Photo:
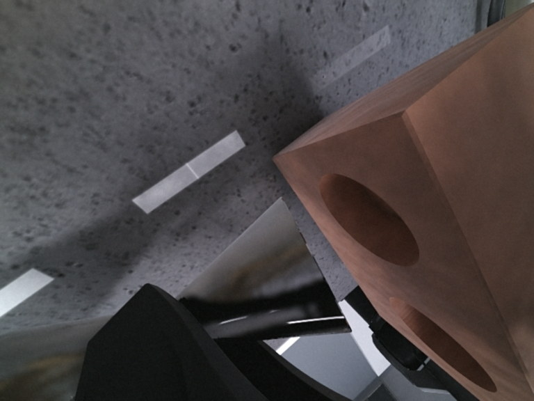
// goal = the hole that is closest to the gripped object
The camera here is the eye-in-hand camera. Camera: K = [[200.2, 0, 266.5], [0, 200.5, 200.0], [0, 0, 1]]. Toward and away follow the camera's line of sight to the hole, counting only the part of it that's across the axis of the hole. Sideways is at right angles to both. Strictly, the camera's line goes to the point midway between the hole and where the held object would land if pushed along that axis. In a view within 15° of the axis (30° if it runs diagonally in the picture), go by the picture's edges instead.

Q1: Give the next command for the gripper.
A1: Swing the gripped object's rear end 14° toward the bottom of the picture and 7° to the near side, pivoting on its leading end. Move the gripped object 1.0 mm toward the bottom of the picture and 13.0 mm to the far side. Then push it straight in.

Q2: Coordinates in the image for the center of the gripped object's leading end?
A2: (312, 256)

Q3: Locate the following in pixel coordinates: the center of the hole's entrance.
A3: (359, 219)

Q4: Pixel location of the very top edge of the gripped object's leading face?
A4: (282, 199)

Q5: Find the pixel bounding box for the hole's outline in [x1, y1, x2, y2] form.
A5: [319, 173, 418, 266]

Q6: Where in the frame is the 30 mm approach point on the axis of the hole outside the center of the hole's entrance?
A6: (300, 271)

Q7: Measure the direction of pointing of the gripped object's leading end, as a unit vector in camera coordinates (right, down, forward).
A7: [0.88, -0.46, -0.07]

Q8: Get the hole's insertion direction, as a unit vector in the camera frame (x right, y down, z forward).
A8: [0.78, -0.61, 0.12]

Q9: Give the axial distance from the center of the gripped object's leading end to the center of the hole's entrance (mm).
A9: 24.4 mm

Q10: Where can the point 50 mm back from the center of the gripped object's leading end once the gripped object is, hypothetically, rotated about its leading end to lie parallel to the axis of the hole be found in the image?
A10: (177, 373)

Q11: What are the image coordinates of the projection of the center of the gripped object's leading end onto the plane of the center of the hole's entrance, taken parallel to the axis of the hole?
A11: (369, 207)
